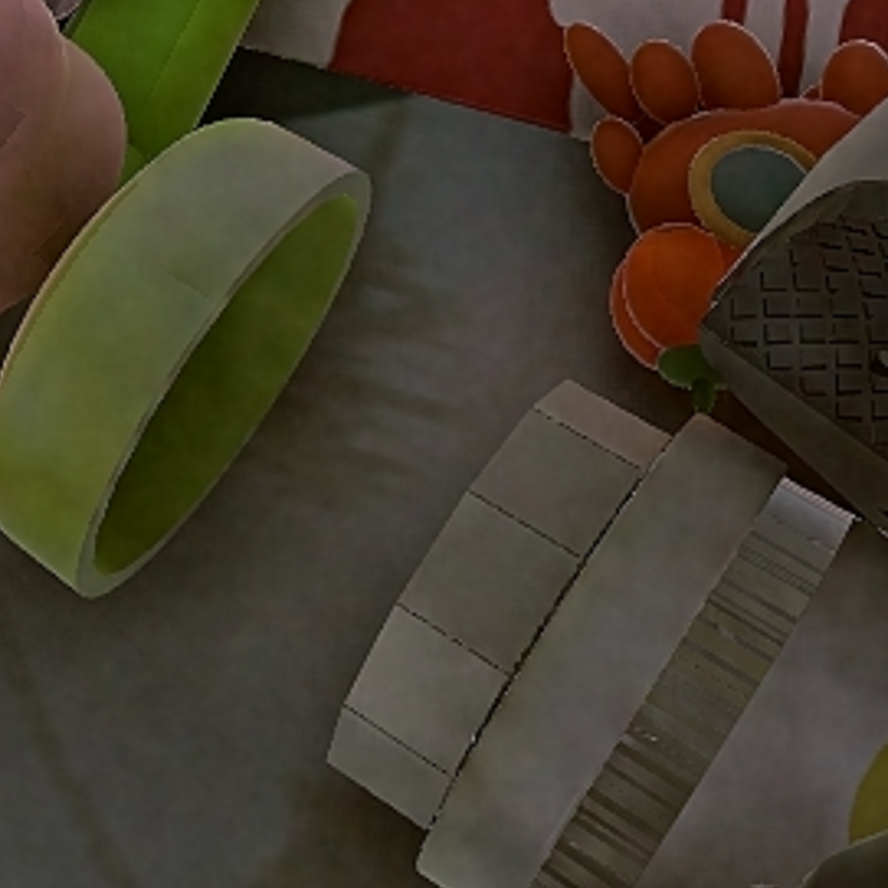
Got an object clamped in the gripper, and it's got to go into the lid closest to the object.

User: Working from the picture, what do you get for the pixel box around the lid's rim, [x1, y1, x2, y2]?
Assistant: [96, 197, 356, 574]
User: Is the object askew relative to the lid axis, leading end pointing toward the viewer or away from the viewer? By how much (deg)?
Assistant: Away, 5.5 deg
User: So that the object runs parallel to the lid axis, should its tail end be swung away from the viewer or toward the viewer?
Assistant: Away
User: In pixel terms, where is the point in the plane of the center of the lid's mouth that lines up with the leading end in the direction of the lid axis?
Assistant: (215, 415)
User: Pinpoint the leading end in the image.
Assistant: (452, 575)
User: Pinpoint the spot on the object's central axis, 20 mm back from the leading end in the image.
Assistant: (676, 714)
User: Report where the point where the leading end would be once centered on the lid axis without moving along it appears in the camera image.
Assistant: (469, 549)
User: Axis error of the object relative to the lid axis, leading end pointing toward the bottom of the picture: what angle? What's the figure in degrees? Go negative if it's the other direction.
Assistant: 2.1
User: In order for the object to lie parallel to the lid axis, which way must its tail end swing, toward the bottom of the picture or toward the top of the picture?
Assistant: Down
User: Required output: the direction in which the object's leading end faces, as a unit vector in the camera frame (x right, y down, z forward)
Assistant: [-0.79, -0.49, 0.38]
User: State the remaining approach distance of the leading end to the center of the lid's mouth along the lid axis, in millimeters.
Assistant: 23.9 mm
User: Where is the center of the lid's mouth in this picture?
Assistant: (229, 389)
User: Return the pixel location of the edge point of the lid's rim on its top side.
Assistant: (355, 201)
